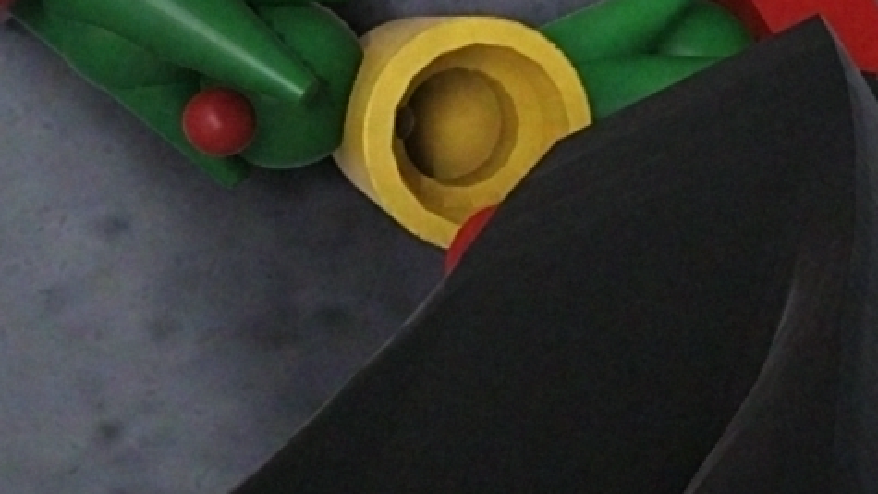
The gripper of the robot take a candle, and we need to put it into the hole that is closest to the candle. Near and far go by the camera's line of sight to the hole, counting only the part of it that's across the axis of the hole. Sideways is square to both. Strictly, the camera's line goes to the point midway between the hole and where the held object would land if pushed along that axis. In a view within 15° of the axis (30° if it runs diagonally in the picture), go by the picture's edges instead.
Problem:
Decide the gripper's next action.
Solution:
Tilt the candle's rear end 6° down in the image, pivoting on its leading end. Shift the candle 10.4 mm up in the image and 6.2 mm towards the camera. Then guide it straight in.
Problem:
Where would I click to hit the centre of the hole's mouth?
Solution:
[483, 135]
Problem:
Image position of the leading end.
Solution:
[500, 264]
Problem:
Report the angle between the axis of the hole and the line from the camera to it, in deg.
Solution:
18°
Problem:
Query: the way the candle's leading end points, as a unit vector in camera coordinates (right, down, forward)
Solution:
[-0.45, -0.02, 0.89]
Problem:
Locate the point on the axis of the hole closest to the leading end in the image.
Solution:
[499, 141]
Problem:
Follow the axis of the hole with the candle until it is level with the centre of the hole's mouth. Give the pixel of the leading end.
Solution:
[484, 252]
